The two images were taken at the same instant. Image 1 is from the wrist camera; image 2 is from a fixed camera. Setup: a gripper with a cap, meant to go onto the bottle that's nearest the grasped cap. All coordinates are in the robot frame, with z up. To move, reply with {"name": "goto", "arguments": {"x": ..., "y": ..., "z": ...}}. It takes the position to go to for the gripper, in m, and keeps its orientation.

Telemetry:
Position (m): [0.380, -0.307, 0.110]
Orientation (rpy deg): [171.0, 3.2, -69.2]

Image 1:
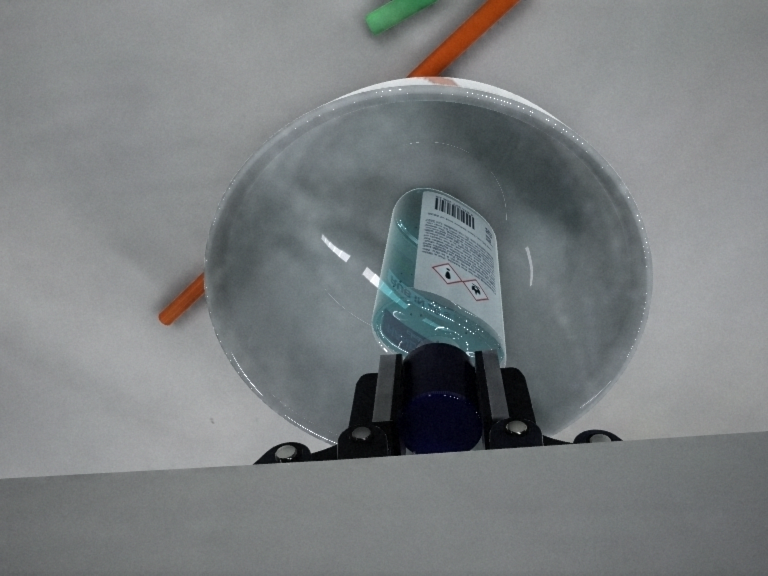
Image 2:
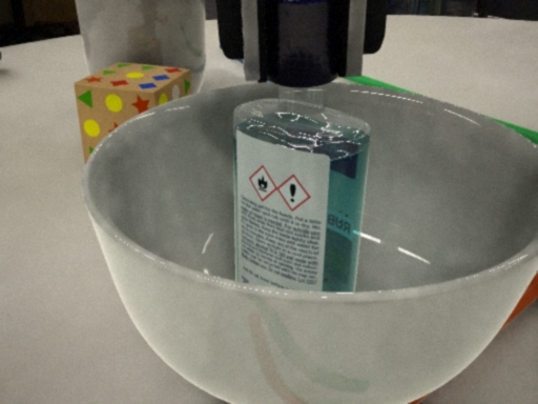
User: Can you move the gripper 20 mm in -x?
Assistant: {"name": "goto", "arguments": {"x": 0.360, "y": -0.307, "z": 0.110}}

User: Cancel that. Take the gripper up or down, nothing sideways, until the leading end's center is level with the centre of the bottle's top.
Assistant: {"name": "goto", "arguments": {"x": 0.380, "y": -0.307, "z": 0.098}}
